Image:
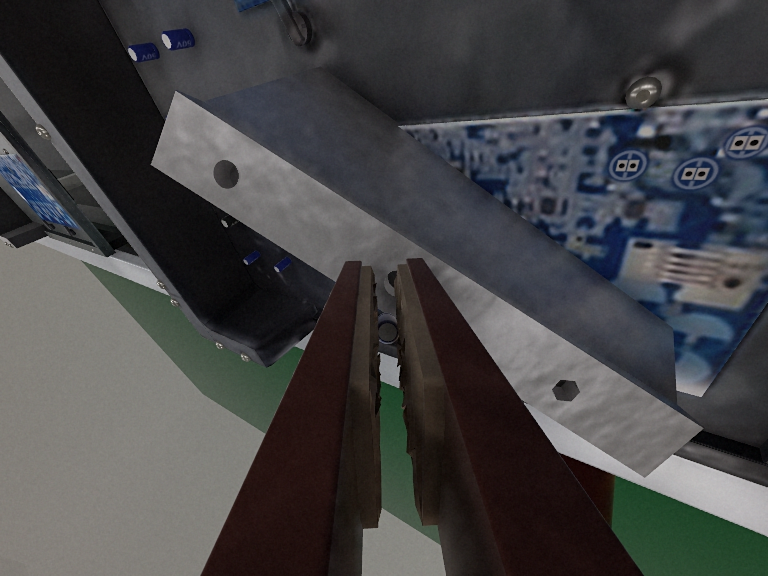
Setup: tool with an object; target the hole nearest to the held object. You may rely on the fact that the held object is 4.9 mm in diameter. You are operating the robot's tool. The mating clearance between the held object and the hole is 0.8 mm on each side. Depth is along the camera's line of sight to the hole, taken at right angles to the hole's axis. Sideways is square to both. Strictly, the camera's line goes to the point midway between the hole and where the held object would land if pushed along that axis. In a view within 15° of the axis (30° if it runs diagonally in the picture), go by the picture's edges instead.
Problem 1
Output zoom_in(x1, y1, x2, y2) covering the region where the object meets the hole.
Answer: zoom_in(310, 220, 450, 360)
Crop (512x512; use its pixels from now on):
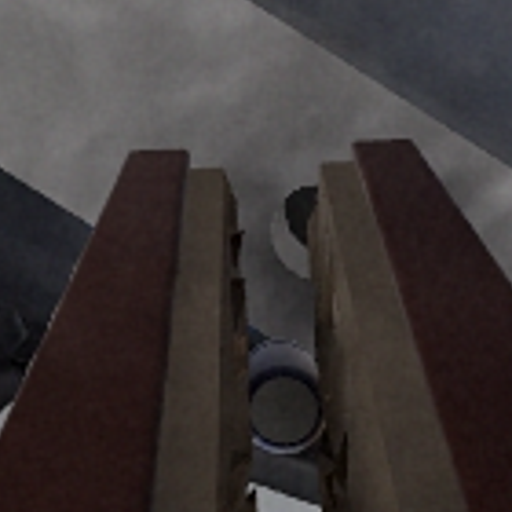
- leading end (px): [279, 376]
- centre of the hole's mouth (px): [320, 233]
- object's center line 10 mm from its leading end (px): [283, 407]
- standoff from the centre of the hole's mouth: 0.0059 m
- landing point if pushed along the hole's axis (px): [291, 345]
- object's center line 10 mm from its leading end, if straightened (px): [254, 440]
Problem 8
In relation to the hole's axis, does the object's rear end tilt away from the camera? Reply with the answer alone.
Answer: no
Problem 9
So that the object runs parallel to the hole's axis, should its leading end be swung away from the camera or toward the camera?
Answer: toward
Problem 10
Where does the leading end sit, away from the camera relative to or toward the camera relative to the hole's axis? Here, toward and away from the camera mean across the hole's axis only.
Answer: away
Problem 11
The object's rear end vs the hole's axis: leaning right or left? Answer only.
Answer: right
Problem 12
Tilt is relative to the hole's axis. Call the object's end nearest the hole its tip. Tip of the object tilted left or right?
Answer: Left
